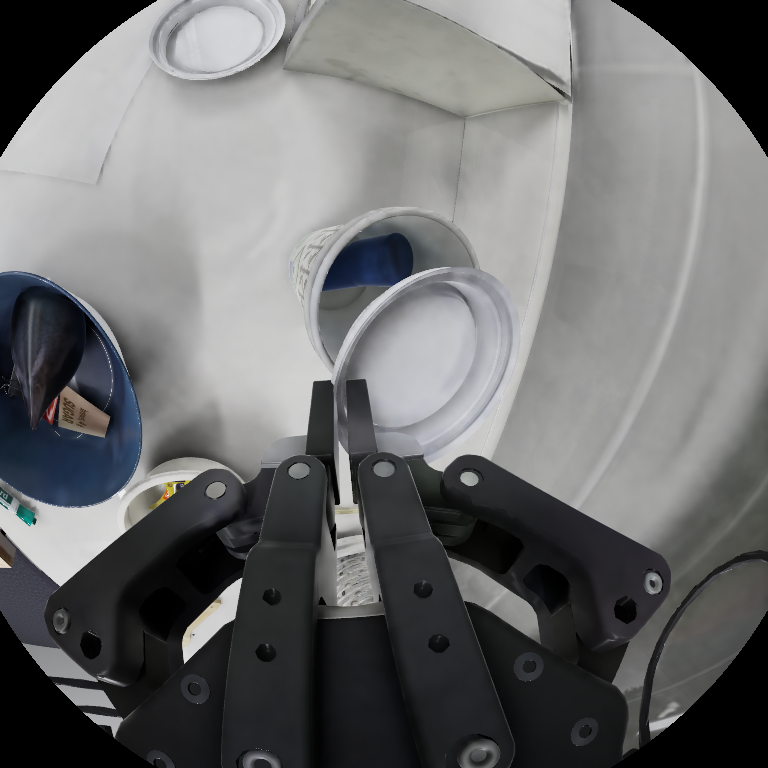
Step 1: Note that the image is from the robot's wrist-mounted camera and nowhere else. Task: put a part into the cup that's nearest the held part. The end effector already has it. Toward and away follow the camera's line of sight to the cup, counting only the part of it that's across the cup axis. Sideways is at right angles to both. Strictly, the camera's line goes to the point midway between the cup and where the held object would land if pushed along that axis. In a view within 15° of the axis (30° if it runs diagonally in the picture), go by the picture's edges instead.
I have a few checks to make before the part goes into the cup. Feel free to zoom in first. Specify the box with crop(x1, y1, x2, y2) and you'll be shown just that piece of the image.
crop(200, 120, 560, 480)
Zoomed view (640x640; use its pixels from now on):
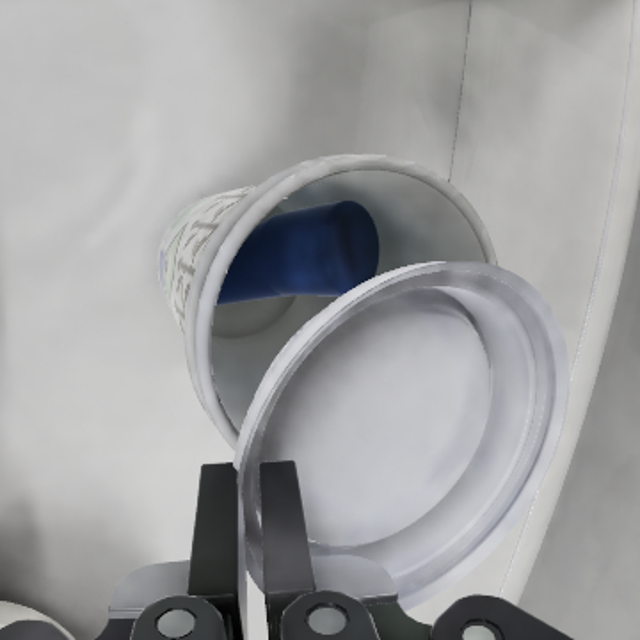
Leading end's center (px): [382, 428]
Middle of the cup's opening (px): [373, 336]
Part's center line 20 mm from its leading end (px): [431, 467]
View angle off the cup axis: 37°
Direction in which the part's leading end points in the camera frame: [-0.47, -0.49, 0.73]
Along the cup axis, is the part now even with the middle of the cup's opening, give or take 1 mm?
No
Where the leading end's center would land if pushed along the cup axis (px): [359, 409]
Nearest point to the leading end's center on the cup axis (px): [399, 350]
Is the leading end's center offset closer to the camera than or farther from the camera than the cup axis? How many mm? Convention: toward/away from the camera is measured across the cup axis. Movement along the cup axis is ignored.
Farther, 9.3 mm
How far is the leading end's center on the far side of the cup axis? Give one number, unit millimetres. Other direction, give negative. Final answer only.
9.3
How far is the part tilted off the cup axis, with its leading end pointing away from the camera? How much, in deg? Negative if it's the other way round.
-1
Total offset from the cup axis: 20.1 mm
